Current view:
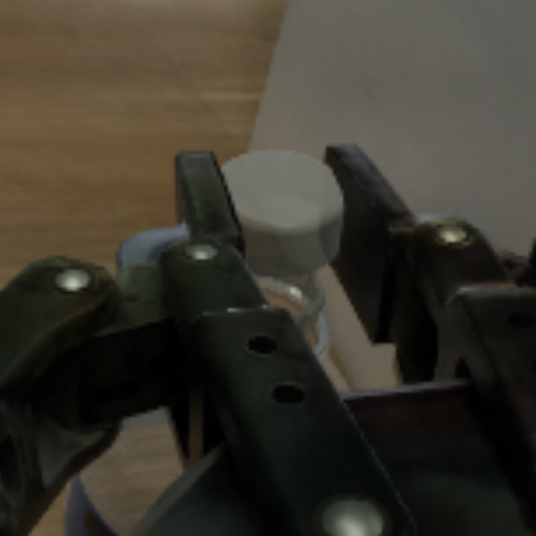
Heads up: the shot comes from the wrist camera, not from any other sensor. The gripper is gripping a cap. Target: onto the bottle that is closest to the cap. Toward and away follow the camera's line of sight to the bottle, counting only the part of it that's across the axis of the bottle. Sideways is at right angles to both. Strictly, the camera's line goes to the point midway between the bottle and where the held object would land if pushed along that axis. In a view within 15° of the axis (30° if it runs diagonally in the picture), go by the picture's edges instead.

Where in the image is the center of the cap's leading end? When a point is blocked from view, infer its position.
[274, 233]

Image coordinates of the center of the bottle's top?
[278, 282]

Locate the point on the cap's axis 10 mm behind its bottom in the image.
[278, 190]

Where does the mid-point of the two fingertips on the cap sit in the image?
[267, 191]

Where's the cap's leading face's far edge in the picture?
[287, 195]

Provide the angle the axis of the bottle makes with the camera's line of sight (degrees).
49°

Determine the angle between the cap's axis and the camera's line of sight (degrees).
52°

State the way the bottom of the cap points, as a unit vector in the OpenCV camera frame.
[0.04, 0.82, 0.57]

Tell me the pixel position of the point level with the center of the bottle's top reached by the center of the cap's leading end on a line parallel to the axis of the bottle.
[259, 279]

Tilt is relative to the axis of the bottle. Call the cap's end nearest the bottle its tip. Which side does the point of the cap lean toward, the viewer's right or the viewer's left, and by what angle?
The viewer's right, 10°

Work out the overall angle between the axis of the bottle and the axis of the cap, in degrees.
10°
